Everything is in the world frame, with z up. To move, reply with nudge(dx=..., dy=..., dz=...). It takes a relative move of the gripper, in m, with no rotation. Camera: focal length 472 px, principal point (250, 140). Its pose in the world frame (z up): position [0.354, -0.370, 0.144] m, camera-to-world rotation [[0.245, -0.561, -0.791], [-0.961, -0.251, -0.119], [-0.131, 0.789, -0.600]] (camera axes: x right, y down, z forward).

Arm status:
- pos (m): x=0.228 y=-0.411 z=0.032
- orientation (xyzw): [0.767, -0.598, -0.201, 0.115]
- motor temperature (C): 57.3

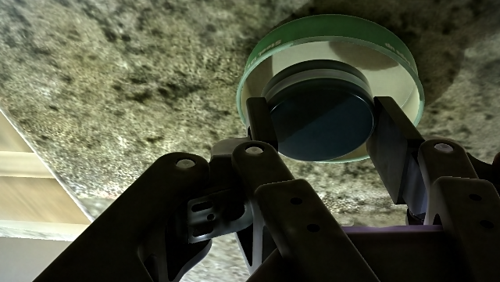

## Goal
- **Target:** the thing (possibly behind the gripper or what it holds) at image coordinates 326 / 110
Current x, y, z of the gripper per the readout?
x=0.228 y=-0.411 z=0.032
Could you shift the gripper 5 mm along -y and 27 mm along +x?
nudge(dx=0.027, dy=-0.005, dz=0.000)
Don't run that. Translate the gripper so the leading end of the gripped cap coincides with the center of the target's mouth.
nudge(dx=-0.012, dy=-0.009, dz=-0.009)
